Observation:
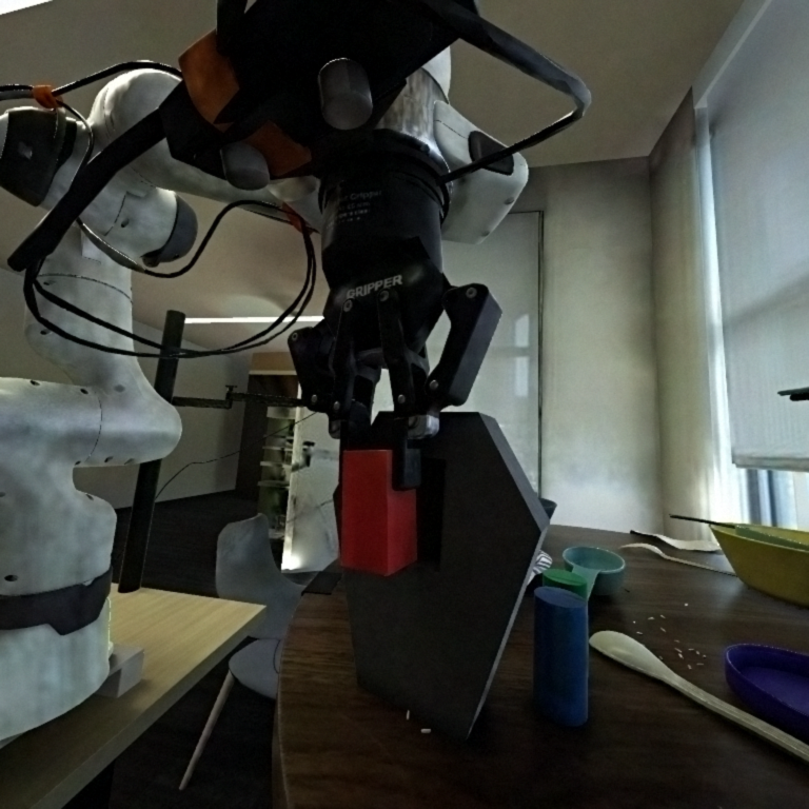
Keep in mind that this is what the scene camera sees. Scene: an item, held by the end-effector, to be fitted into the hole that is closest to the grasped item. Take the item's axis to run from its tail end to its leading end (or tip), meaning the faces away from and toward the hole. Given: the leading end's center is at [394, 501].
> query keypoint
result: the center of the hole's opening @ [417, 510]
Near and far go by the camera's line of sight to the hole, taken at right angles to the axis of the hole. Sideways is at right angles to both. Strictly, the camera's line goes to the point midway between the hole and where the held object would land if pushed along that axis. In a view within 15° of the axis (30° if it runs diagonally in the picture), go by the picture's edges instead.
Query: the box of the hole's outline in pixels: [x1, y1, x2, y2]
[391, 455, 445, 572]
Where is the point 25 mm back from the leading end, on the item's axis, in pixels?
[368, 508]
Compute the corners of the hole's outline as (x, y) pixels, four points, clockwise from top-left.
[398, 455], [445, 459], [439, 572], [391, 558]
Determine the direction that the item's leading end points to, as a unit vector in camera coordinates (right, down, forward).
[0.52, 0.12, 0.84]
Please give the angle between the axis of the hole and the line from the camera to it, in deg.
29 degrees
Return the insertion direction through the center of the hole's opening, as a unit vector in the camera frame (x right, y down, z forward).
[0.50, 0.14, 0.85]
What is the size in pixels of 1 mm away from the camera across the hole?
1.5
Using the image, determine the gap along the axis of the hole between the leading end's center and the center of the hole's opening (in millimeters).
9.3 mm
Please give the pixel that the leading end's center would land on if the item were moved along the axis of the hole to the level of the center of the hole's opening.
[402, 500]
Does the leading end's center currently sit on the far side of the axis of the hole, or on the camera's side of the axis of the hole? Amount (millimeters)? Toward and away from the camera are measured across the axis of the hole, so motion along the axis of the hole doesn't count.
far side, 8.6 mm
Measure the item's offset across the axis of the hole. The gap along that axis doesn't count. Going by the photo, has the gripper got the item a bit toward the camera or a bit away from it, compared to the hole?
A bit away from the camera, 8.6 mm.
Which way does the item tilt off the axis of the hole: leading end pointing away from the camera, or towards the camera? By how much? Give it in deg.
towards, 1 degree
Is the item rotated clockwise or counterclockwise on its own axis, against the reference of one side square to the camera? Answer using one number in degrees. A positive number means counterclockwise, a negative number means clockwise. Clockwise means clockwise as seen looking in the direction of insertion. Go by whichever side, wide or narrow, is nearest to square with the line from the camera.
-14
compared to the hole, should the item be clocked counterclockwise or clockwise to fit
clockwise
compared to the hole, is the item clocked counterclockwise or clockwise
counterclockwise
